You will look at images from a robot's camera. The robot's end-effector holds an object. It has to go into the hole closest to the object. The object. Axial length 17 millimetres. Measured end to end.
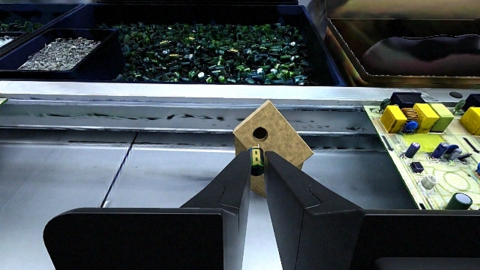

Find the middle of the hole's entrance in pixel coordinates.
[260, 134]
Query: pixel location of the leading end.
[255, 146]
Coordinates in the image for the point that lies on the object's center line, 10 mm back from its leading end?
[255, 159]
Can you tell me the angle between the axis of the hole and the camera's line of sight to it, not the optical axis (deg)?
11.9
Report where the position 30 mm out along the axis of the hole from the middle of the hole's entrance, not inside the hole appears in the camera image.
[262, 146]
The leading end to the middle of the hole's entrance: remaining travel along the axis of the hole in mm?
Can't tell exactly when looking along the axis: about 22 to 39 mm. A look from the side would help.
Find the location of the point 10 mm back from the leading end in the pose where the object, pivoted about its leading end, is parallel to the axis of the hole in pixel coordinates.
[255, 151]
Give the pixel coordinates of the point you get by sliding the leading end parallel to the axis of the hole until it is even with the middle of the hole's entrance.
[254, 135]
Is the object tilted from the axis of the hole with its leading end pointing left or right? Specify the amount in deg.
1.6 deg left
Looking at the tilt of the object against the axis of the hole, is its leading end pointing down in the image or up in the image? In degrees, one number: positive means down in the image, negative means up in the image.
-26.1
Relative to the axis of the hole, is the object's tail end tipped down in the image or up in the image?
down
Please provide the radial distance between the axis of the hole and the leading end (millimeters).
4
